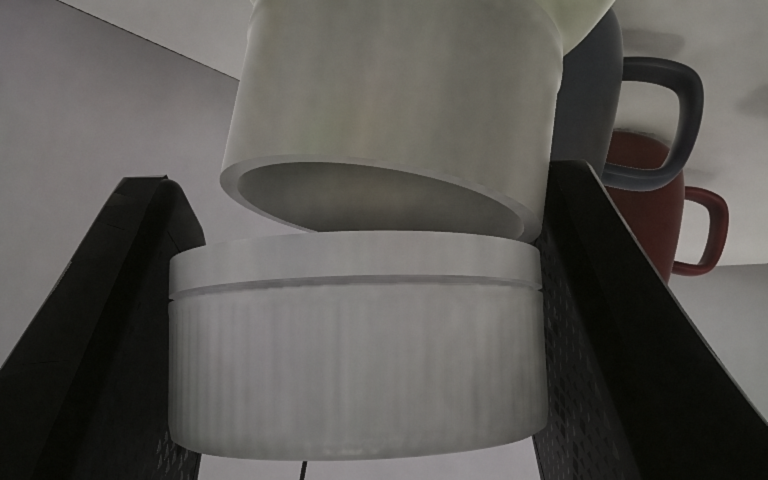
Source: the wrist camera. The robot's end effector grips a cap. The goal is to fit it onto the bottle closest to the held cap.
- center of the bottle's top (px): (379, 214)
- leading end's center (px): (357, 264)
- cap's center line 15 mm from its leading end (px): (360, 406)
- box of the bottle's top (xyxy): [219, 153, 541, 253]
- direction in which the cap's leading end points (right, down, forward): [-0.03, -0.98, 0.18]
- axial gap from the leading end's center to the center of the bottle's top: 5 mm
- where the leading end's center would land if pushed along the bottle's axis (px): (364, 221)
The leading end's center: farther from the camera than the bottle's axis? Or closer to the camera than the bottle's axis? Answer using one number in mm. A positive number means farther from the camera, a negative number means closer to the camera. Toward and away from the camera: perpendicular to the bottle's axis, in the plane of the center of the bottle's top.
+4
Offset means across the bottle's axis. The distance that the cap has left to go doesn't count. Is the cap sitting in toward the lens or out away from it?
out
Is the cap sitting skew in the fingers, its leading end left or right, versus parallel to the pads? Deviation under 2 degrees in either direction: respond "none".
none
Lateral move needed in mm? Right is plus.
1 mm
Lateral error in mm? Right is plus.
-1 mm
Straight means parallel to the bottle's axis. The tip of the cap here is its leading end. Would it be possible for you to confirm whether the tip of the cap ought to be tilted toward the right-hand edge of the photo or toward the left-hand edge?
It ought to be tilted toward the right-hand edge.
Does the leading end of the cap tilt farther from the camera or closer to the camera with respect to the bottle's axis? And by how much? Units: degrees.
closer, 2.0 degrees
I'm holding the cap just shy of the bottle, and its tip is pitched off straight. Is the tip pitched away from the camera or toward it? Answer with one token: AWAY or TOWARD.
TOWARD
